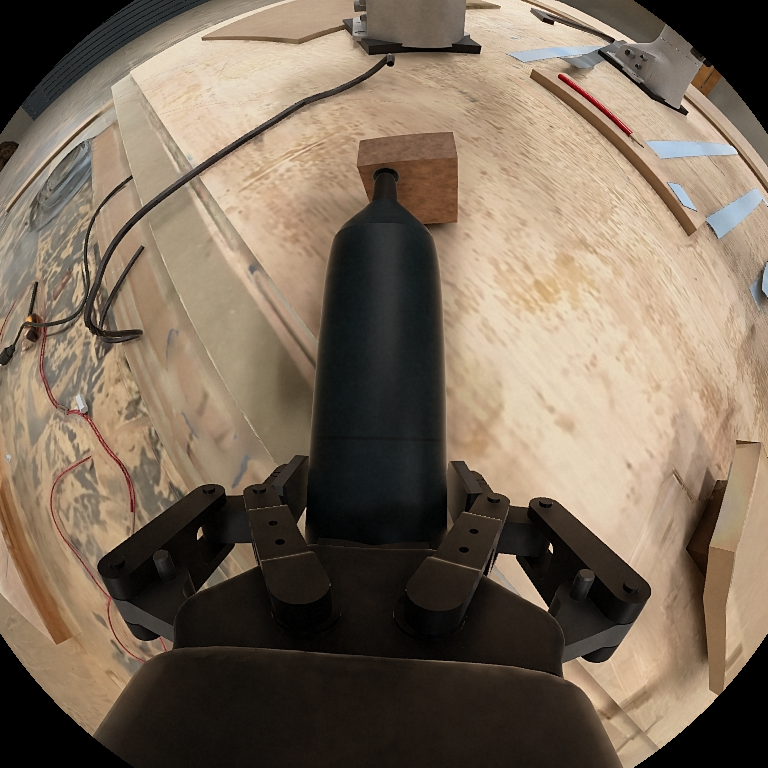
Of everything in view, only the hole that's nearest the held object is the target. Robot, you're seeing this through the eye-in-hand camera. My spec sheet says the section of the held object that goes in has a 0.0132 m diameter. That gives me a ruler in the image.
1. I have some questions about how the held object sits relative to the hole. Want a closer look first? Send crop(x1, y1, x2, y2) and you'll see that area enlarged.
crop(330, 160, 450, 280)
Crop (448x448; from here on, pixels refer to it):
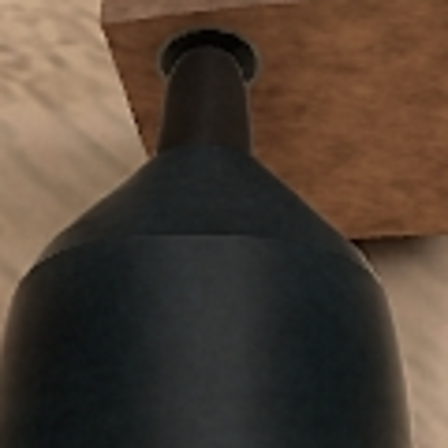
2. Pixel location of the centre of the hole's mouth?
(209, 63)
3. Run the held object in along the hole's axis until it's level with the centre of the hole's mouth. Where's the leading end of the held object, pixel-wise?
(207, 56)
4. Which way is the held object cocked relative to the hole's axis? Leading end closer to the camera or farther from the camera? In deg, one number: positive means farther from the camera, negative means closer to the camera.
4
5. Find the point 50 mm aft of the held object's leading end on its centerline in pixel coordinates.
(199, 307)
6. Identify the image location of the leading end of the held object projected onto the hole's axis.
(208, 77)
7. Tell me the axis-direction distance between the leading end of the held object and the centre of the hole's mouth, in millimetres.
3 mm
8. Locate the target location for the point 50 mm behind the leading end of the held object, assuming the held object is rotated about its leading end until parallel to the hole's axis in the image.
(198, 323)
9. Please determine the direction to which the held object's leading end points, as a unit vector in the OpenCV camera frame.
[0.02, -0.97, 0.24]
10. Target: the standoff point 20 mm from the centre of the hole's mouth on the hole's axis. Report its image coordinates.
(206, 151)
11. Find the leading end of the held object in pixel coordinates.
(207, 70)
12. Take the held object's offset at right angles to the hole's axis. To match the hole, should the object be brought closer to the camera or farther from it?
Farther
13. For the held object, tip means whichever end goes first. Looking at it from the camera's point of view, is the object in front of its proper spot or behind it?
front
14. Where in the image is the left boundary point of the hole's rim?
(160, 62)
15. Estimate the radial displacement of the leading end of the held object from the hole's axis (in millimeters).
2 mm
